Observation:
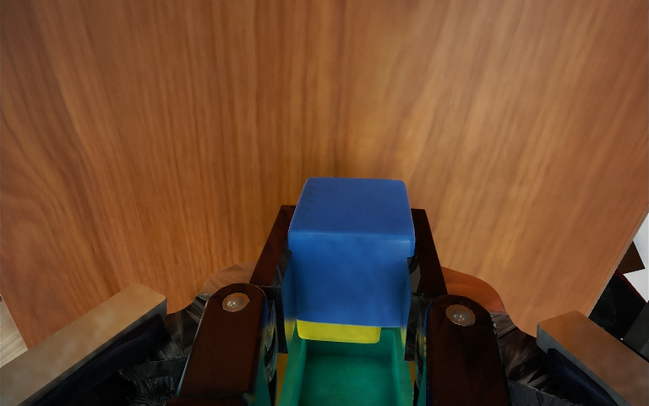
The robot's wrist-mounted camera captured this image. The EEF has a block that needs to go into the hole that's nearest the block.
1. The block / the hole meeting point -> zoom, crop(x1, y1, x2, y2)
crop(210, 110, 500, 400)
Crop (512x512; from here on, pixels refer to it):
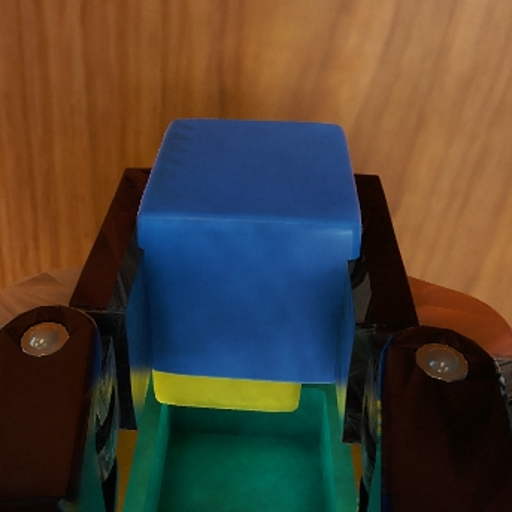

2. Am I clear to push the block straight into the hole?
No. Move the block 3.1 mm nearer to the camera. Then slide it straight in.

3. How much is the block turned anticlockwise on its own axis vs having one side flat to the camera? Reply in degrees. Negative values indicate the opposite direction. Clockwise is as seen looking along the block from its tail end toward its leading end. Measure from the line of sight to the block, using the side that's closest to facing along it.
-1.9

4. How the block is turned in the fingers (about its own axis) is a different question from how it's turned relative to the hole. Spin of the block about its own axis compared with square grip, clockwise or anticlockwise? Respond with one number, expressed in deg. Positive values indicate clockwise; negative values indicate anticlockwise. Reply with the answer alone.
+0.7

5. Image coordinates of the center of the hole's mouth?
(242, 455)

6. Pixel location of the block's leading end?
(246, 313)

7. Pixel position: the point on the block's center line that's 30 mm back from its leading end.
(250, 163)

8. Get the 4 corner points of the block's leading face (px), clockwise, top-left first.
(175, 253), (328, 262), (341, 391), (145, 376)

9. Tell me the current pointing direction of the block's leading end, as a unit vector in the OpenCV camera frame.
[0.02, 0.87, 0.50]

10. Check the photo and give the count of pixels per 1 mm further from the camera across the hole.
4.5

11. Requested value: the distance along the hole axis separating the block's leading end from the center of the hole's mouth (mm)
33.6 mm

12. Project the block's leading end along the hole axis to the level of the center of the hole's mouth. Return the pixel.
(244, 442)
